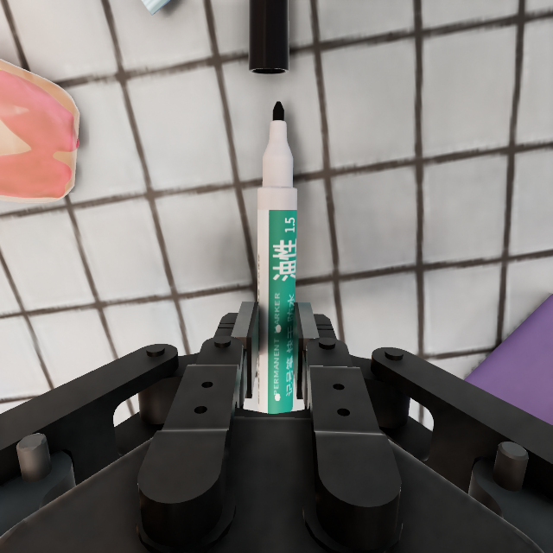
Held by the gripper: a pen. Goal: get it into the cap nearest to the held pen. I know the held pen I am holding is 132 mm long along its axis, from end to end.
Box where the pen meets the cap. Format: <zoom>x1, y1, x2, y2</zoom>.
<zoom>210, 20, 360, 170</zoom>
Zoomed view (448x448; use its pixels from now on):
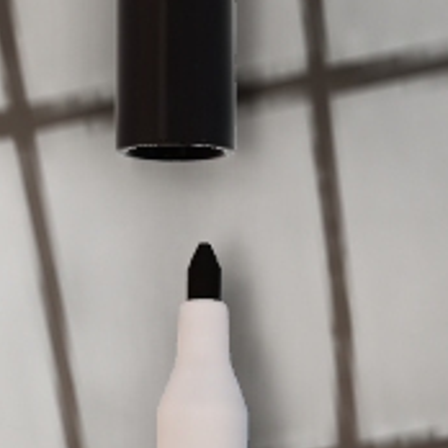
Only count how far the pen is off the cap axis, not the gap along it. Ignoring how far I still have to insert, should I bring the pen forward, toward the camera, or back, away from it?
I should bring it back.
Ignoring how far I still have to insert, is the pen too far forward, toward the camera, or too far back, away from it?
It's too far forward.
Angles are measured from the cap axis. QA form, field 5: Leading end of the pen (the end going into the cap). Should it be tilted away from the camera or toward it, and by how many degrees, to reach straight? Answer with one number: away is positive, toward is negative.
-10°
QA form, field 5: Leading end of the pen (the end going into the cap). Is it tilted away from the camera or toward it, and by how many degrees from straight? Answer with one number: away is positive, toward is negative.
10°
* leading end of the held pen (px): [204, 244]
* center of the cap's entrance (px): [175, 153]
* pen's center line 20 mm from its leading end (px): [202, 410]
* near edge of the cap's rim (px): [174, 145]
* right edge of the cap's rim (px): [223, 153]
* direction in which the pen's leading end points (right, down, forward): [0.01, -0.99, -0.17]
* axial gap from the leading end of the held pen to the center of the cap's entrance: 11 mm
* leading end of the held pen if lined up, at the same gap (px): [175, 247]
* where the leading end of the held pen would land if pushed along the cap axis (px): [204, 147]
